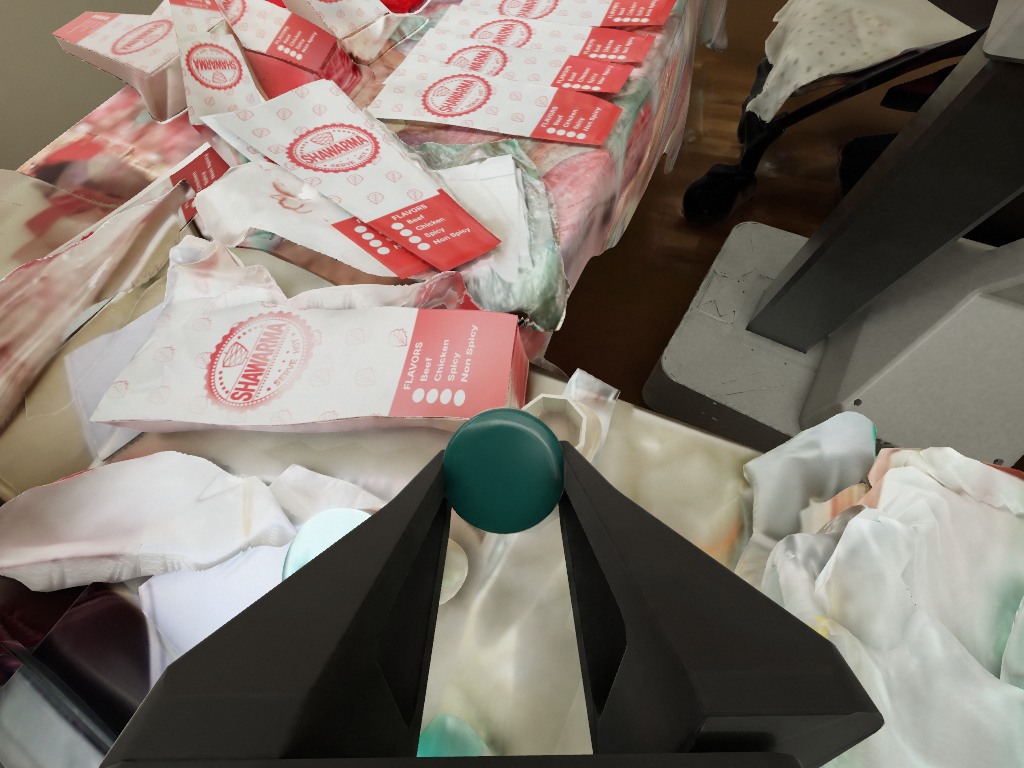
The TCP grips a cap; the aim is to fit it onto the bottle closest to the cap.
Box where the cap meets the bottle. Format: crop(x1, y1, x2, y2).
crop(330, 330, 610, 610)
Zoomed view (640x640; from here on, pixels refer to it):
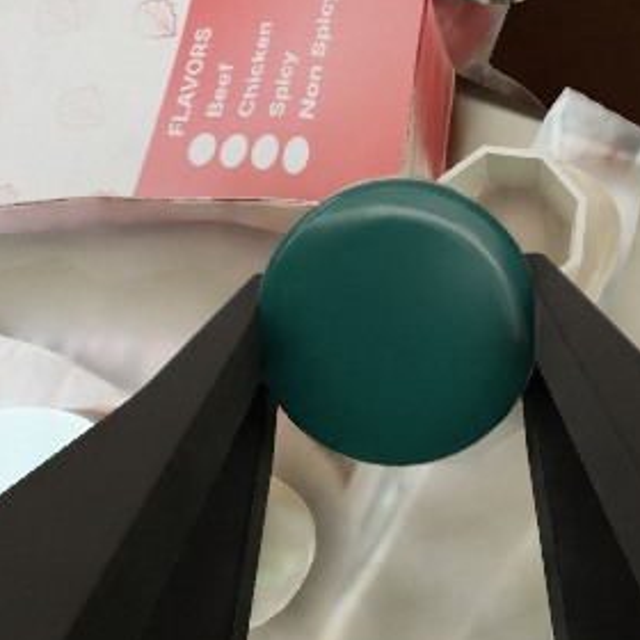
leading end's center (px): (398, 293)
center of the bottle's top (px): (505, 220)
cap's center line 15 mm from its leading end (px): (398, 313)
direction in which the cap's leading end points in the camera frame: [-0.02, 0.03, 1.00]
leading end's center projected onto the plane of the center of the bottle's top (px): (415, 318)
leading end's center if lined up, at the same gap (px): (503, 179)
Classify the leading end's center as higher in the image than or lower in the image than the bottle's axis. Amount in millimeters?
17.4 mm lower
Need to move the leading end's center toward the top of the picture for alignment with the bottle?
yes
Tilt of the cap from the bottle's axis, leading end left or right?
left
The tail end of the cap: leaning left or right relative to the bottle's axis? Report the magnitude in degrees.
7.5° right
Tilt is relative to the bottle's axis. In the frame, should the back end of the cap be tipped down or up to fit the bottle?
up
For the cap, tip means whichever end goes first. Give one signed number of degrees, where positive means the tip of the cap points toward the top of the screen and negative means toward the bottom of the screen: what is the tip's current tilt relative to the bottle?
21.3
